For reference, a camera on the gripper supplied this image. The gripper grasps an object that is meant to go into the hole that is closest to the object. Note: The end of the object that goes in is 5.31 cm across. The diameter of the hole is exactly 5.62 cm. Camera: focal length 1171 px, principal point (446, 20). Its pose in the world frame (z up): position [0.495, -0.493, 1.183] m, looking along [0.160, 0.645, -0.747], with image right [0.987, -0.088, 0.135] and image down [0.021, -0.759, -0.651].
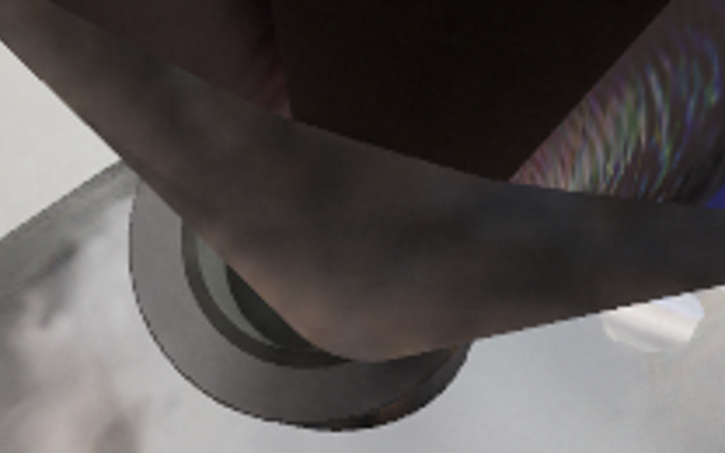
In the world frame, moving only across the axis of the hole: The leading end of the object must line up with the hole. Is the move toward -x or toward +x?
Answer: -x
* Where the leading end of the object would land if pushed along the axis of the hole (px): (374, 245)
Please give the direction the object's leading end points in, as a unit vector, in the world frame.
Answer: [0.07, 0.41, -0.91]
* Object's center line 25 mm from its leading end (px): (377, 231)
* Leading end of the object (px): (373, 243)
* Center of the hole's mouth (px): (312, 229)
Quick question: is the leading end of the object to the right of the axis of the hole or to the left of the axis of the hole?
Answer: Right
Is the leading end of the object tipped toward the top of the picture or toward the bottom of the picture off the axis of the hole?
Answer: Up
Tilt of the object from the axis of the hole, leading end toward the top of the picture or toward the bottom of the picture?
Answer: Up
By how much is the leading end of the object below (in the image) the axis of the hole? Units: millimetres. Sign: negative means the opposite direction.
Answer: 3.8
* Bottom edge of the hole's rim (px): (307, 351)
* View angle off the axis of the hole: 11 degrees
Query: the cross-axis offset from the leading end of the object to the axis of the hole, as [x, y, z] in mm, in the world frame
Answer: [-14.6, 4.9, -0.8]
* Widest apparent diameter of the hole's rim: 240 px
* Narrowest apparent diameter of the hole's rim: 228 px
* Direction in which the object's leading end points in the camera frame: [-0.09, 0.29, 0.95]
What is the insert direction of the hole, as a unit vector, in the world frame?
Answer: [0.17, 0.37, -0.91]
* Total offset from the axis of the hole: 15.4 mm
